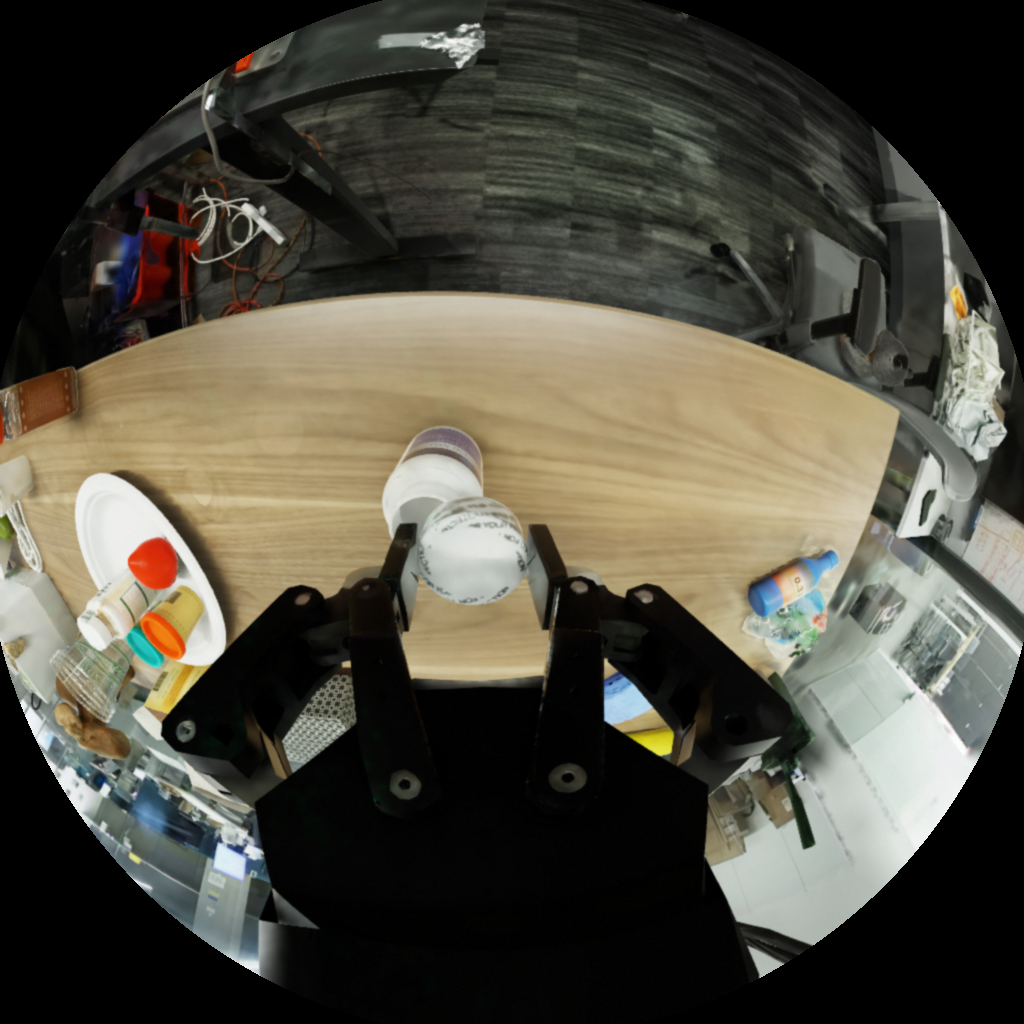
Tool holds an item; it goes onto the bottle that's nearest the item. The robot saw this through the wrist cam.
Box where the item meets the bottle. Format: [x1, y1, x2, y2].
[360, 420, 600, 660]
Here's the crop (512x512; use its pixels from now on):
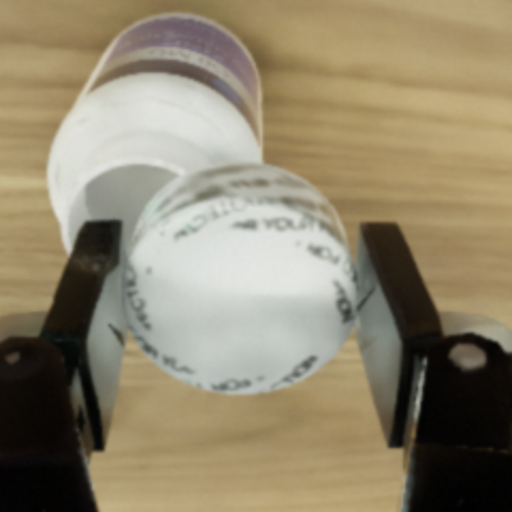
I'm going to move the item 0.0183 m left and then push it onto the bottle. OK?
Yes. It's already straight, so go ahead.
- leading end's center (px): (240, 254)
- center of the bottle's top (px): (142, 233)
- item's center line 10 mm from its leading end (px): (240, 284)
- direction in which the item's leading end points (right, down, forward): [-0.10, -0.45, 0.89]
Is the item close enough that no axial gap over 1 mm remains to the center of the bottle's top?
no
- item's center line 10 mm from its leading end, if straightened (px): (239, 284)
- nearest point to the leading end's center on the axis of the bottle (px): (140, 241)
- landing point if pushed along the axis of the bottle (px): (240, 246)
